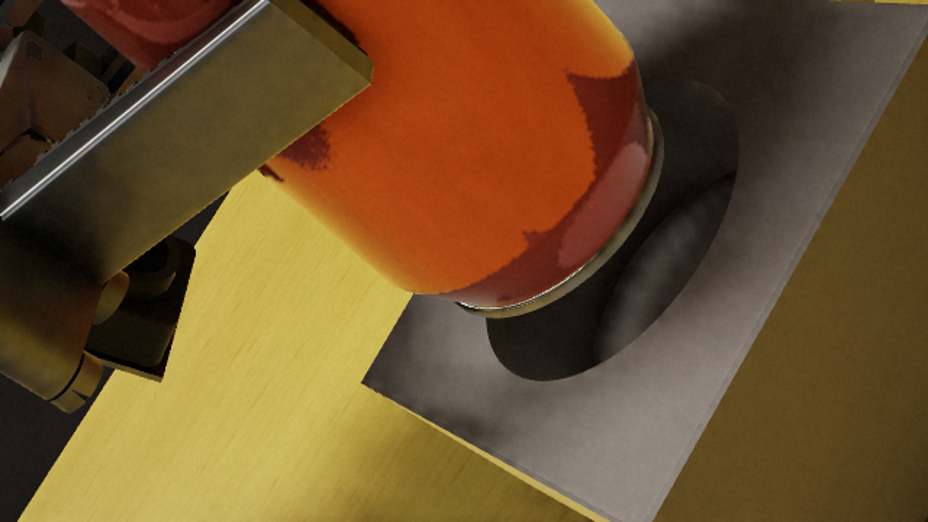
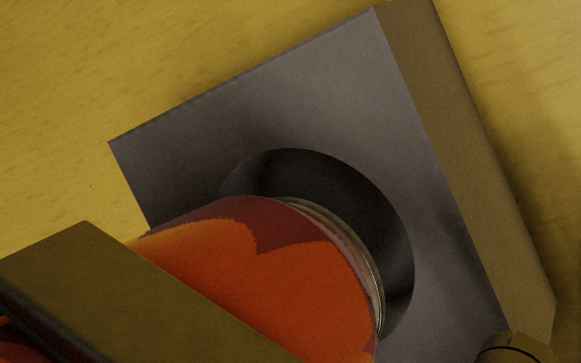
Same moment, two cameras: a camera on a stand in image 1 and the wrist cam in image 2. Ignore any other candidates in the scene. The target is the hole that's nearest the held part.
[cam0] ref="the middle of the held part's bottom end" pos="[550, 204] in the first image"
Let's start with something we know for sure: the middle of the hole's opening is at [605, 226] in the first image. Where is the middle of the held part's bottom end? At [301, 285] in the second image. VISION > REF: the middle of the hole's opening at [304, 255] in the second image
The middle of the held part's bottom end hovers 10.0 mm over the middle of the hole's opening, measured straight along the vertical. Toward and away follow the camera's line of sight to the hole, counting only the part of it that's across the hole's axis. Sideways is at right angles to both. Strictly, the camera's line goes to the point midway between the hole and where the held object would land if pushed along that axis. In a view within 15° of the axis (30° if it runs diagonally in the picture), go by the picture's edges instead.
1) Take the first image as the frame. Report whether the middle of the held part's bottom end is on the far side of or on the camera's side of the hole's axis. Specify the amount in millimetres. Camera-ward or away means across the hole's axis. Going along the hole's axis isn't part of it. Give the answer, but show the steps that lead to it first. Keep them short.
The first image: leading end at [550, 204], hole at [605, 226]
The second image: leading end at [301, 285], hole at [304, 255]
Let g be the gap along the axis, d the offset away from the first image's camera, and s the offset downward in the first image
s ≈ 2.7 mm
In the first image it looks 11.0 mm out along the axis: 0.85 g + 0.52 d = 11.0
In the second image it looks 5.4 mm across the axis (down is positive): 0.82 d + 0.57 s = 5.4
Solving: g = 10.1 mm, d = 4.7 mm
So: far side, 4.7 mm

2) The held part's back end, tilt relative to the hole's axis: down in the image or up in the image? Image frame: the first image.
up

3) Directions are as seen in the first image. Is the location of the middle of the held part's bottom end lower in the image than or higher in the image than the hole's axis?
lower

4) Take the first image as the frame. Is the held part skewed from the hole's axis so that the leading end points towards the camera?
no
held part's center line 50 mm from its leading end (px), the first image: [384, 41]
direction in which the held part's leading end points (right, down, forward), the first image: [0.62, 0.57, 0.54]
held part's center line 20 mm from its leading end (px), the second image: [259, 315]
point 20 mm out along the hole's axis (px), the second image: [273, 286]
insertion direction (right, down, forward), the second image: [0.45, -0.32, 0.83]
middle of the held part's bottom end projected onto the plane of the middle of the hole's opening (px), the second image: [316, 269]
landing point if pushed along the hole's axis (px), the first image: [586, 230]

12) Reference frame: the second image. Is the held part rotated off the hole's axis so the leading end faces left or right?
right

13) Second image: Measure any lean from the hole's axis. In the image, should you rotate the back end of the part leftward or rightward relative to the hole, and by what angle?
Rightward, 8°
